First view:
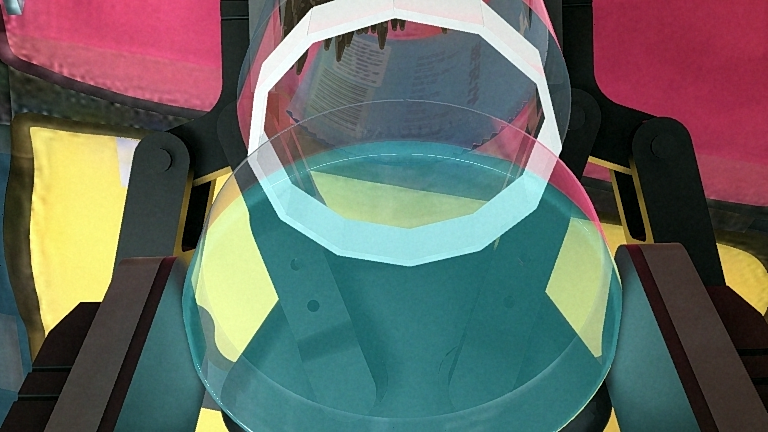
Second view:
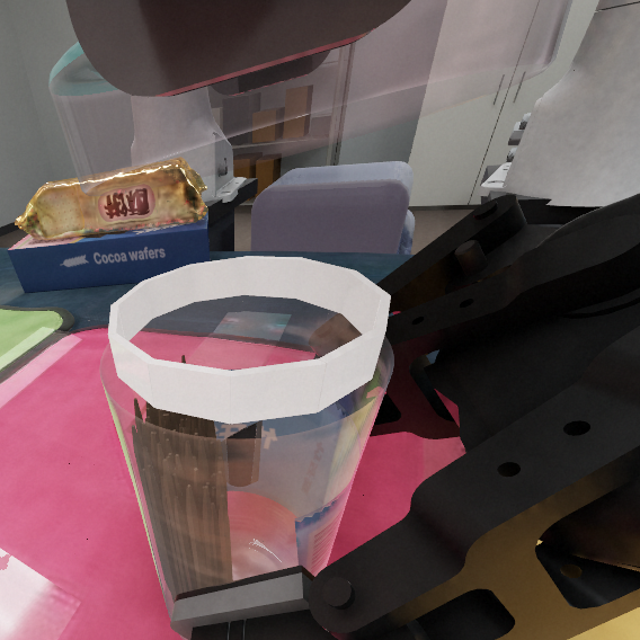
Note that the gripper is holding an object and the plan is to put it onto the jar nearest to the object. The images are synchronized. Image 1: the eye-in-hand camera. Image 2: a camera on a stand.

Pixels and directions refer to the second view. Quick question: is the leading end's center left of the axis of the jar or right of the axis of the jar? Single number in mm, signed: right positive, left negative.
5
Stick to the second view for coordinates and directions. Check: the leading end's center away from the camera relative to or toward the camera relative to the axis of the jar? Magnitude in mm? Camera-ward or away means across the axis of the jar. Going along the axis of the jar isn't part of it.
0 mm
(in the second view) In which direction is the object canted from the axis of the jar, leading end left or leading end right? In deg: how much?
Right, 6.9 deg
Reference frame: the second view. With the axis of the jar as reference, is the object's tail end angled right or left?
Left
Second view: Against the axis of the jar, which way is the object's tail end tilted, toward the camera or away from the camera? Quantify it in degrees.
Away, 1.1 deg
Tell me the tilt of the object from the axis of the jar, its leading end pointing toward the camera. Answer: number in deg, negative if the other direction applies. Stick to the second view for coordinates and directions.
1.1
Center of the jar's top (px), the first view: (402, 154)
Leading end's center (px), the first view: (401, 280)
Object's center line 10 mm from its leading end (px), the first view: (401, 330)
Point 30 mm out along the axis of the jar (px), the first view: (402, 295)
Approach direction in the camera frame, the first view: [0.02, -0.65, 0.76]
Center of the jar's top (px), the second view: (239, 299)
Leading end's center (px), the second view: (275, 134)
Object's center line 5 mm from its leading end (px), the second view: (273, 86)
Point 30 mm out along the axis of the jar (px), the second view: (241, 67)
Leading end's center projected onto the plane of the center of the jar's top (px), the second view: (266, 299)
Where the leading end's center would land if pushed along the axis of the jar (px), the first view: (401, 178)
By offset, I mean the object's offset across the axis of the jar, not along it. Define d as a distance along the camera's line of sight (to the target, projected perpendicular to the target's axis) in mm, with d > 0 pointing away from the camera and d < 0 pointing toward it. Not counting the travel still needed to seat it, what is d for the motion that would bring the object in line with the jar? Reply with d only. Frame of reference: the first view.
-5
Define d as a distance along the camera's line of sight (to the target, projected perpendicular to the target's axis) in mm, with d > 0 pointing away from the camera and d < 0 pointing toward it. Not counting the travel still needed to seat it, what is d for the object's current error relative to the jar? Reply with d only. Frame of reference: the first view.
5
